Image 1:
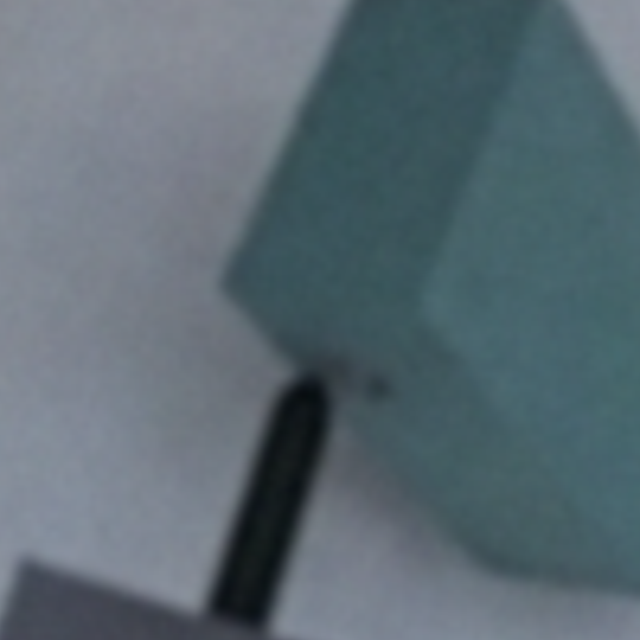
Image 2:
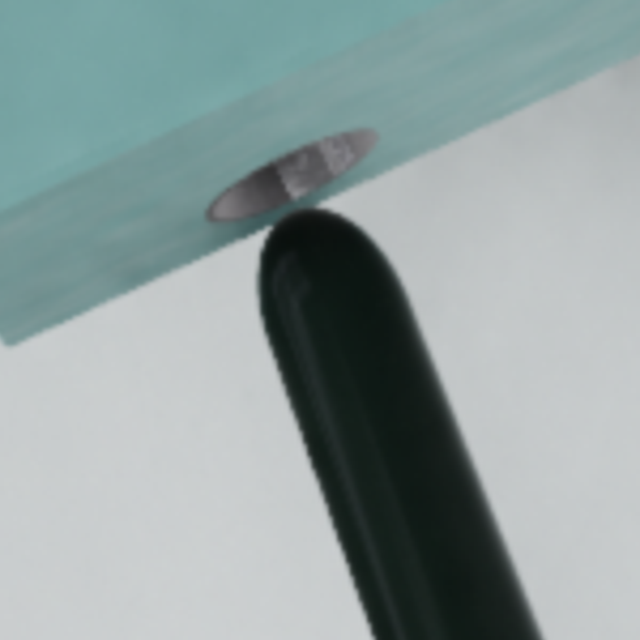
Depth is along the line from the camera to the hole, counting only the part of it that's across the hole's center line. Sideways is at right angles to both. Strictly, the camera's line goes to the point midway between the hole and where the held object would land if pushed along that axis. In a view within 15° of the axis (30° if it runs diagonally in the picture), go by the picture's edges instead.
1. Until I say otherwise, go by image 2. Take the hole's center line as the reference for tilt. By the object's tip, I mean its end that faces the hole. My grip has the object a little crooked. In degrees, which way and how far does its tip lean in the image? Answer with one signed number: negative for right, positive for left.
-7°
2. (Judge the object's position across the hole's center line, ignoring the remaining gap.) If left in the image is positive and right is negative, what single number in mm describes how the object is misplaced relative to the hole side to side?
+0.6 mm
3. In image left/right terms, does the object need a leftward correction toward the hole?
No
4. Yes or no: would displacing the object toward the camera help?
Yes
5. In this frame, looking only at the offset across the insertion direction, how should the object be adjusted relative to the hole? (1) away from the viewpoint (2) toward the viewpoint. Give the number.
2
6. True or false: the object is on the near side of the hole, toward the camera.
False
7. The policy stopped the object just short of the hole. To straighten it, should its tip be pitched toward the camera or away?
Its tip should be pitched toward the camera.
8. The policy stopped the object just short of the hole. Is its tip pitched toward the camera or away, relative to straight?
Its tip is pitched away from the camera.
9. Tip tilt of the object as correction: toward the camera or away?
As correction, the tip should be tilted 12° toward the camera.
